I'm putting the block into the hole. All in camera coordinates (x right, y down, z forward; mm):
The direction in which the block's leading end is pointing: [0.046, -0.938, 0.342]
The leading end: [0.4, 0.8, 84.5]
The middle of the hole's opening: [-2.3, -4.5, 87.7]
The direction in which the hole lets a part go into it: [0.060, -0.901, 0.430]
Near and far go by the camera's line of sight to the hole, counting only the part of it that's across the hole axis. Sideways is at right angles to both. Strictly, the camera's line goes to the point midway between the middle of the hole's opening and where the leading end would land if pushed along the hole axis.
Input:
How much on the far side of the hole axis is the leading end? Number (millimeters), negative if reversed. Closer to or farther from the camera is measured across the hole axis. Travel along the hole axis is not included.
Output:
-0.7
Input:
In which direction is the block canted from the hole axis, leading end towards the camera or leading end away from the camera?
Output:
Towards
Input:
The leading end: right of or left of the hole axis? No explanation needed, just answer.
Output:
Right
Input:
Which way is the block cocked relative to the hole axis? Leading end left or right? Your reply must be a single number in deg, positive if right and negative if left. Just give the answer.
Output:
-1.1
